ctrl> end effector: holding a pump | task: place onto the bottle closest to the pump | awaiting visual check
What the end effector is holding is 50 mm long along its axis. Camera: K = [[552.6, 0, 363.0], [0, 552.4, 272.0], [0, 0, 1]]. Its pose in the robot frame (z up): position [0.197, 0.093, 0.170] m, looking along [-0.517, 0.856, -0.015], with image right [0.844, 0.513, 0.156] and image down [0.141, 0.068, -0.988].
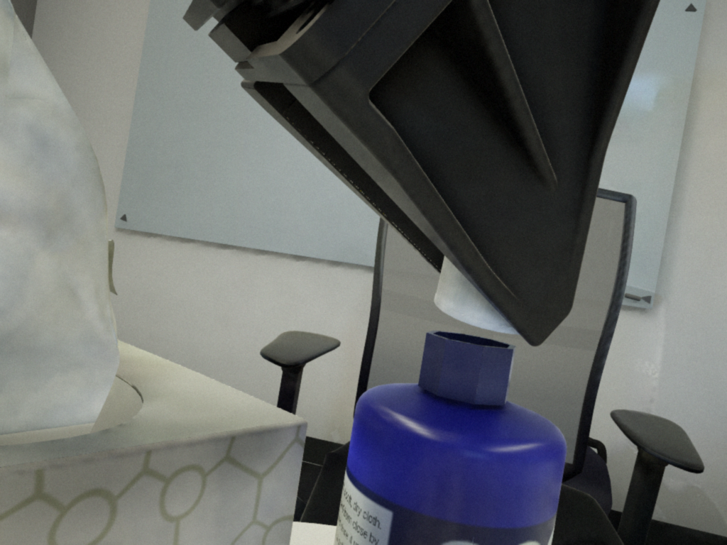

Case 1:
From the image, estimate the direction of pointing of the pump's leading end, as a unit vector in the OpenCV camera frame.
[-0.17, 0.95, 0.26]
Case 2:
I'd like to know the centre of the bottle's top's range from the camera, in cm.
13.8 cm
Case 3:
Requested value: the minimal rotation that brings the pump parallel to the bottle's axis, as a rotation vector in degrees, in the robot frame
[-12, -8, 0]
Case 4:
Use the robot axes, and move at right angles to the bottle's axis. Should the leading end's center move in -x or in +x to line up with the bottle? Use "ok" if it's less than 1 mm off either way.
-x
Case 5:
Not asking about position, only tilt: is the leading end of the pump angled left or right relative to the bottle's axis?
Left
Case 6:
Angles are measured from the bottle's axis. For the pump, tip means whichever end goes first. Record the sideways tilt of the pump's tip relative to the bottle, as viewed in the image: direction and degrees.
Left, 4°
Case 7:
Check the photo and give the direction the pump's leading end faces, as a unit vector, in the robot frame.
[-0.14, 0.20, -0.97]
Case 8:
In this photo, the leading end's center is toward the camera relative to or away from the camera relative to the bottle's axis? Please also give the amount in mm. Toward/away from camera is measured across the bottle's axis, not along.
Can't tell exactly from this view: probably between 1.0 mm toward and 9.0 mm away. A closer look or another angle would help.
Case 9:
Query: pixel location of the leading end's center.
[489, 312]
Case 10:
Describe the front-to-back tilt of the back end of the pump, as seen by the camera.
Leaning toward the camera
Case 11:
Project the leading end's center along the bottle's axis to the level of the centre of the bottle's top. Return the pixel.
[485, 341]
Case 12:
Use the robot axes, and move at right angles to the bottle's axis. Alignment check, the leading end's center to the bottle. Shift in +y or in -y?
-y
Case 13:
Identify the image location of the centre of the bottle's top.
[471, 339]
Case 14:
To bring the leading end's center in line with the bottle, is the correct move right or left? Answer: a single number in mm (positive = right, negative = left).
-3.3
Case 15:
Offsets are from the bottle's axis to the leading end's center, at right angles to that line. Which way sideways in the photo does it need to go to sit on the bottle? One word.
left
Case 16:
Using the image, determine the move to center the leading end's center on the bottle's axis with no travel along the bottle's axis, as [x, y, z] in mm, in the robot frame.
[-2.6, -2.8, 0.0]
